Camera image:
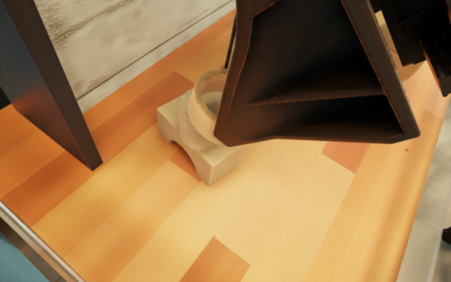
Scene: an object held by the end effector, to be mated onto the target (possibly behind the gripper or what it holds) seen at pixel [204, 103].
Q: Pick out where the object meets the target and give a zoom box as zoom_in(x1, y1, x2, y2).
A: zoom_in(100, 60, 260, 220)
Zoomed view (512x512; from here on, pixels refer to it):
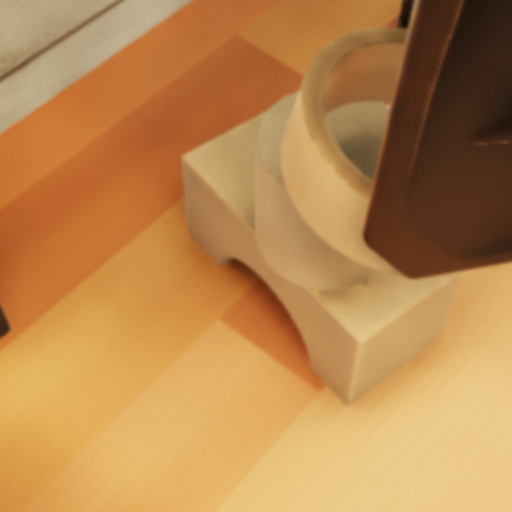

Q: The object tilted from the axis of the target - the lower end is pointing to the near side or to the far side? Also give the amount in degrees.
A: far side, 1°

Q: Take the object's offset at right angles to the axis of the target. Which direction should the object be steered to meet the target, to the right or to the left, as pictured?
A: It should be steered to the left.

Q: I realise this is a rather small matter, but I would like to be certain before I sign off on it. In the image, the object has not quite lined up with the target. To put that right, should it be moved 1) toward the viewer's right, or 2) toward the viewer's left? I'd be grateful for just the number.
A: 2

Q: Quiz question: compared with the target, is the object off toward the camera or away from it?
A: Toward it

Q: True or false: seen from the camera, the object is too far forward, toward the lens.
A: True

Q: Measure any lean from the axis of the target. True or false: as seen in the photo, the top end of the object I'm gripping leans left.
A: False

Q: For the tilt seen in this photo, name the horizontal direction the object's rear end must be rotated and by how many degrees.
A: Left, 11°

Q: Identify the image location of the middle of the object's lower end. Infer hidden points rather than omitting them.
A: (395, 176)

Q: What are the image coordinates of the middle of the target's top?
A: (334, 141)

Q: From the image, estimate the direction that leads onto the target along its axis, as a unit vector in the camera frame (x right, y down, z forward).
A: [-0.13, 0.57, 0.81]

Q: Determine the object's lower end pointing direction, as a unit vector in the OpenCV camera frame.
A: [-0.32, 0.52, 0.79]

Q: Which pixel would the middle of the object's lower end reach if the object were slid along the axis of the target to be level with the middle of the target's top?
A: (390, 202)

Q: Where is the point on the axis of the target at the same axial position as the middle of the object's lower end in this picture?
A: (337, 114)

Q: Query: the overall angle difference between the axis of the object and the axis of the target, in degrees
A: 11°
